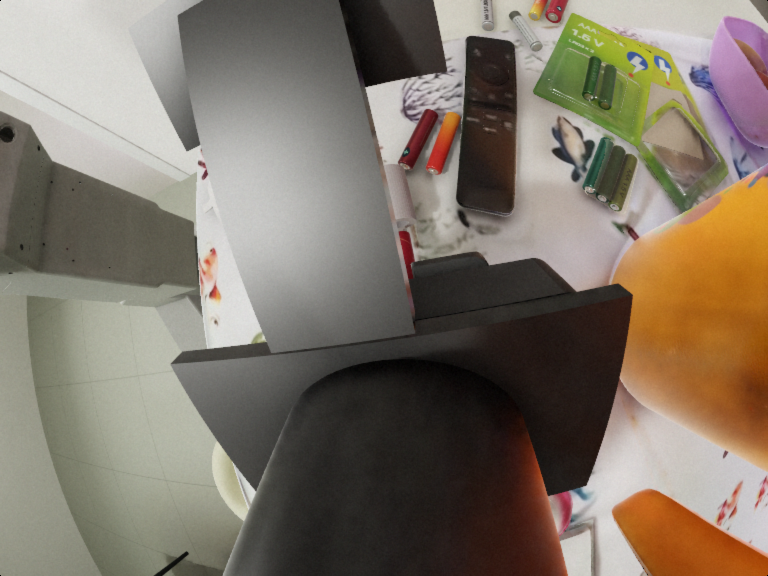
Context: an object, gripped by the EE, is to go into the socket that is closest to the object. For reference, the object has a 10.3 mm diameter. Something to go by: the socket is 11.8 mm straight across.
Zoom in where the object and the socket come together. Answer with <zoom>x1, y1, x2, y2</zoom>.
<zoom>350, 190, 450, 290</zoom>
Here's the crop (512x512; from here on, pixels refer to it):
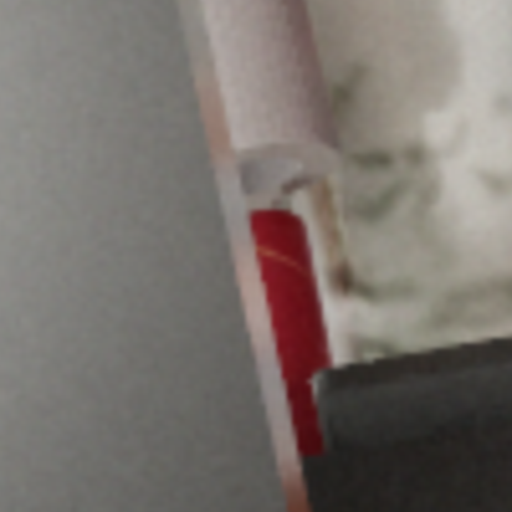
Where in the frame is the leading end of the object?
x=256, y=218
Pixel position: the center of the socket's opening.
x=247, y=178
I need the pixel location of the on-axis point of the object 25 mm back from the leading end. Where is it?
x=297, y=447
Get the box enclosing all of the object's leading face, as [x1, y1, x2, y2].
[209, 197, 302, 237]
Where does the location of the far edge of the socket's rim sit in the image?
x=251, y=193
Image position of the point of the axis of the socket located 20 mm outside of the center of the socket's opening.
x=288, y=361
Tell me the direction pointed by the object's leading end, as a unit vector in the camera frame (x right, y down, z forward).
[-0.15, -0.96, 0.24]
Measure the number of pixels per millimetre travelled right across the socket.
9.6
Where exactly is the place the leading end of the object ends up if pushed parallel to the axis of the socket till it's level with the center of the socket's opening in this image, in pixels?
x=247, y=177
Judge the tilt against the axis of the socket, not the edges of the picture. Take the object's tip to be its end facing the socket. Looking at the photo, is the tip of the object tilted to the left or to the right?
To the right.
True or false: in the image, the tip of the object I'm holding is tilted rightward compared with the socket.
True
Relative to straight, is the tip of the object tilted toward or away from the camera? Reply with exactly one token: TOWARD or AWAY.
AWAY
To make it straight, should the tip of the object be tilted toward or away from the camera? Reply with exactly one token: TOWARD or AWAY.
TOWARD
